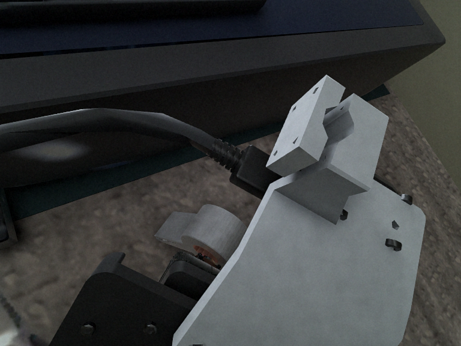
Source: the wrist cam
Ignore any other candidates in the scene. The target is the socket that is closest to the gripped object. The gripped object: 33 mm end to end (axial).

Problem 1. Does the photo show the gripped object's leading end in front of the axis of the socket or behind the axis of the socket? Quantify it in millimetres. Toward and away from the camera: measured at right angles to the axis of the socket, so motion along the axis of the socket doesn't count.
Unclear from this view: probably between 5.0 mm in front and 6.0 mm behind. I'd look again from closer, or from another side.
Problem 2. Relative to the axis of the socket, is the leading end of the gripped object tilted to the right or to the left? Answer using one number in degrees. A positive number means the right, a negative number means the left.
-8
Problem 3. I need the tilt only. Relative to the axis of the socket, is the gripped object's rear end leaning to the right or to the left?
Right
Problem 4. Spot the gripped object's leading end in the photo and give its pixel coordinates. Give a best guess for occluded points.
(206, 257)
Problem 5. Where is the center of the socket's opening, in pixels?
(205, 253)
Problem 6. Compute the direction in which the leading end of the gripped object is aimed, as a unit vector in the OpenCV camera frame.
[0.38, -0.79, 0.48]
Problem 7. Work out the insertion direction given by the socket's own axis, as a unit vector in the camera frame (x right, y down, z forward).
[0.50, -0.71, 0.51]
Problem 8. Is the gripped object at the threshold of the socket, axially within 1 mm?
Yes
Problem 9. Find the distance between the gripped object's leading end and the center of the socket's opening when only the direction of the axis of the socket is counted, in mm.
0.9
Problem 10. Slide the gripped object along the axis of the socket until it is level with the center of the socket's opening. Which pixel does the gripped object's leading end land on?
(207, 256)
